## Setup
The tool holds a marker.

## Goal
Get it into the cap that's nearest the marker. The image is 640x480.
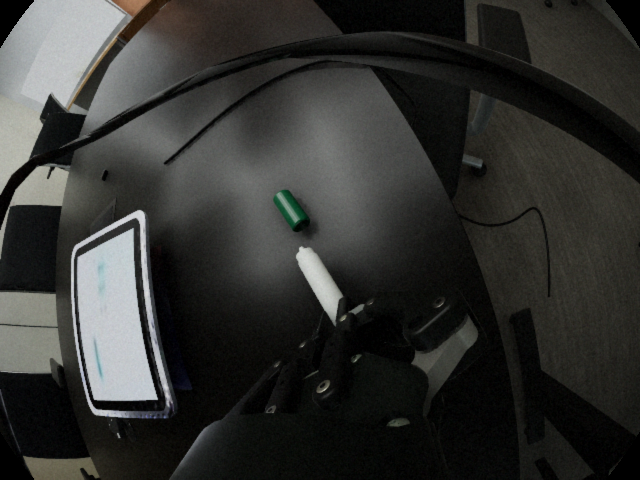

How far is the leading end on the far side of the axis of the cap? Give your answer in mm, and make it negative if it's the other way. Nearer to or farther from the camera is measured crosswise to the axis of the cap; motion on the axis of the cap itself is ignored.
-15.4
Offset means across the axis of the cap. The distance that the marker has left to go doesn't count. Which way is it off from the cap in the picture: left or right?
Left
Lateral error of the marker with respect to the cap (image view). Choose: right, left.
Left
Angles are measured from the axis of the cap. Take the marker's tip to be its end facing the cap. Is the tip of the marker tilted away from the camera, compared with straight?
Yes
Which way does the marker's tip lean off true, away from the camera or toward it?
Away
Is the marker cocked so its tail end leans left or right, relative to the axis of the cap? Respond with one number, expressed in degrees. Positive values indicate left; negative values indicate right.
2.9
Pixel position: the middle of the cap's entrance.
(302, 225)
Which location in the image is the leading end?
(300, 247)
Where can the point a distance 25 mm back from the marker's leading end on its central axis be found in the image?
(315, 271)
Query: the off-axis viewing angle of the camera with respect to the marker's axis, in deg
60.4
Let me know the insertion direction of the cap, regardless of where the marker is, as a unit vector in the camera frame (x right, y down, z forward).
[-0.55, -0.75, 0.37]
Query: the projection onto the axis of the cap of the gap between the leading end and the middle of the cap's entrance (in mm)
22.7
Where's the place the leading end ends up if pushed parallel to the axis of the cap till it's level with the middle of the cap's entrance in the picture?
(286, 226)
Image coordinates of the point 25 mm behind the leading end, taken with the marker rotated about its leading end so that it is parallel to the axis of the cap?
(317, 271)
